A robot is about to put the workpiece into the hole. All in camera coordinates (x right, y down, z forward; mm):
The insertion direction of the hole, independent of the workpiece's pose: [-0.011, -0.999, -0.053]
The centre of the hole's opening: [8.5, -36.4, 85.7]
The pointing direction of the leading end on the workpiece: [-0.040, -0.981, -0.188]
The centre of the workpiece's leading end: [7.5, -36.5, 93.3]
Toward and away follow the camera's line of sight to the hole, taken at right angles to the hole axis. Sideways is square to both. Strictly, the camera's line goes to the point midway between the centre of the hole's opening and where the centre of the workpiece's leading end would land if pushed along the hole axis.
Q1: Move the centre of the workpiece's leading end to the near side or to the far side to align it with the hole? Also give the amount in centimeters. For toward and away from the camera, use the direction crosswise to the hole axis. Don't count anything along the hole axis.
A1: near side, 0.7 cm

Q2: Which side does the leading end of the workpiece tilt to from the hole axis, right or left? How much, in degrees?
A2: left, 1 deg

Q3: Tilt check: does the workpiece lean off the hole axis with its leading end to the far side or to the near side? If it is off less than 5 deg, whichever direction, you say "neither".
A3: near side

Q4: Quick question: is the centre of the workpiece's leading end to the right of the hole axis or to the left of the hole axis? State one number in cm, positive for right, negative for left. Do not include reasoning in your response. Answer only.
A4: -0.2
